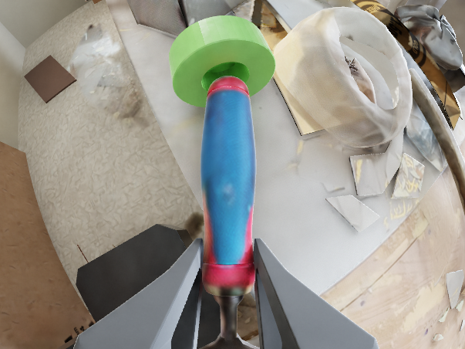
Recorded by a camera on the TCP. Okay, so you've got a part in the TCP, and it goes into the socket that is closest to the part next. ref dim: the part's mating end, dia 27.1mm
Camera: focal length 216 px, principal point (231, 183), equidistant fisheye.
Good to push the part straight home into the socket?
No. Swing the part's rear end 13° right and 7° to the far side, pivoting on its leading end. Then push it straight in.

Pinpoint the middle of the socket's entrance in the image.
(225, 78)

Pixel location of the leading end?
(228, 85)

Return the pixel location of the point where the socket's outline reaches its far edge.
(230, 91)

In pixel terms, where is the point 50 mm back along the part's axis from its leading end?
(228, 157)

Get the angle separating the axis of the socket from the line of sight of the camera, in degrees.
52°

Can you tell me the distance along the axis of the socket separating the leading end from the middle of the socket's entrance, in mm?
6.1 mm

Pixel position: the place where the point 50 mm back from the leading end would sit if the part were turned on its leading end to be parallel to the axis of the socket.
(250, 157)
